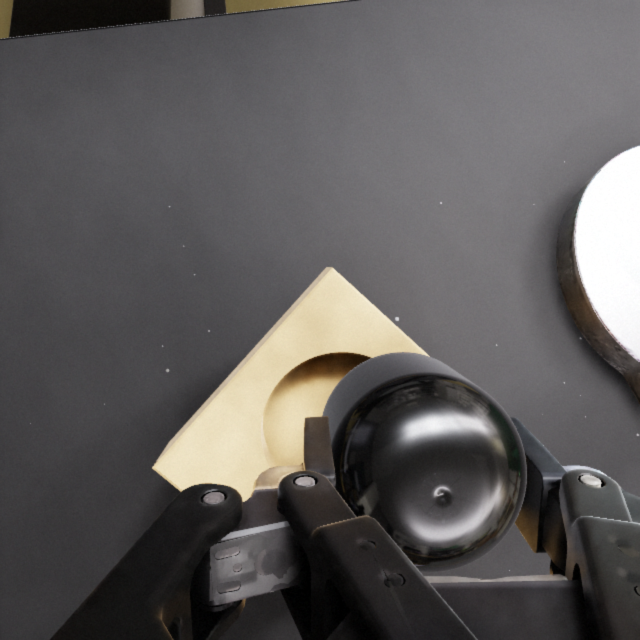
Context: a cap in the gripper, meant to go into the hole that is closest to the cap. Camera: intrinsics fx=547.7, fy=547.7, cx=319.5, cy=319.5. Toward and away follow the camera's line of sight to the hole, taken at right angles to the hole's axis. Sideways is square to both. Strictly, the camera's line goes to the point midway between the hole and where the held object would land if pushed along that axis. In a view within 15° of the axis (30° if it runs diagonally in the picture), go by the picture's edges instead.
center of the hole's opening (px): (341, 431)
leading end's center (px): (401, 432)
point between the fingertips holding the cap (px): (406, 441)
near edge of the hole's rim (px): (306, 360)
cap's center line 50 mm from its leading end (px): (440, 492)
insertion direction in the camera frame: [-0.06, -0.10, 0.99]
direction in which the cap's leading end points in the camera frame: [-0.03, -0.07, 1.00]
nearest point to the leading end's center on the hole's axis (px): (344, 441)
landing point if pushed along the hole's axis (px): (394, 423)

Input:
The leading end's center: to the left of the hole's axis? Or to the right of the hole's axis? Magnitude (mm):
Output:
right, 18 mm

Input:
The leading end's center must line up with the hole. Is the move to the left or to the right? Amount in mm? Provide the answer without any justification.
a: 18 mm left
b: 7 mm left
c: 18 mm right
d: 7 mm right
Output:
a

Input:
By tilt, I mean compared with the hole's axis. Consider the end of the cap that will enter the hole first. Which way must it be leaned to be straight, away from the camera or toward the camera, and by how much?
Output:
Toward the camera, 2°
